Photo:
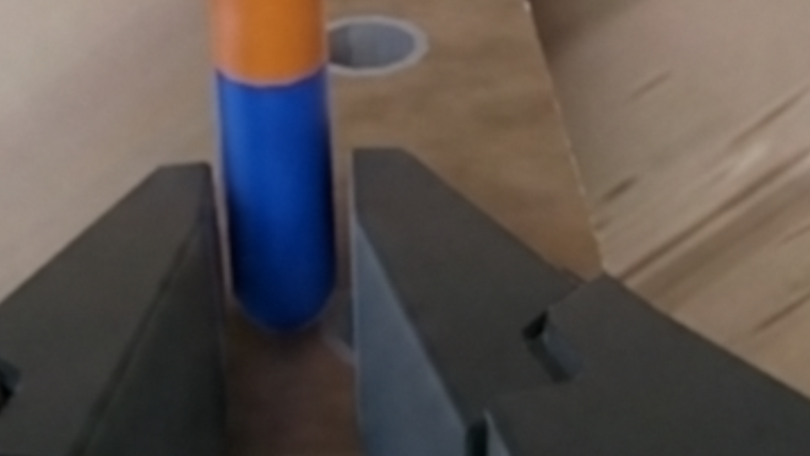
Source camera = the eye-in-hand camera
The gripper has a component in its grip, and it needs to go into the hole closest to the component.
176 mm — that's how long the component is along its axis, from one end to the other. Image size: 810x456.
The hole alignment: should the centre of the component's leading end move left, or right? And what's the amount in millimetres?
Right, 9 mm

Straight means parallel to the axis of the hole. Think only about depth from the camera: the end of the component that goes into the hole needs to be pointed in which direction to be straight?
Toward the camera

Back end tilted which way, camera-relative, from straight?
Toward the camera.

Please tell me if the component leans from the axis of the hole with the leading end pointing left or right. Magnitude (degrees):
0.0°

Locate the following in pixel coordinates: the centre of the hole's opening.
[400, 322]

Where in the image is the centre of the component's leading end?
[287, 320]

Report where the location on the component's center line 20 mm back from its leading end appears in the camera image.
[274, 100]

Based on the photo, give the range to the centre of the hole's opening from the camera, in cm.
15.6 cm

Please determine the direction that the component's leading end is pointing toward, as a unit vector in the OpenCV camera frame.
[0.02, 0.90, 0.44]

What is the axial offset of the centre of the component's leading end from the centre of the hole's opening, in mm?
1 mm

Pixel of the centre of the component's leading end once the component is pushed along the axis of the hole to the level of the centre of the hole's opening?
[287, 329]

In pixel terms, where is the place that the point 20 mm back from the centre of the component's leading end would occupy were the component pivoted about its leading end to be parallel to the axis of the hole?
[274, 90]
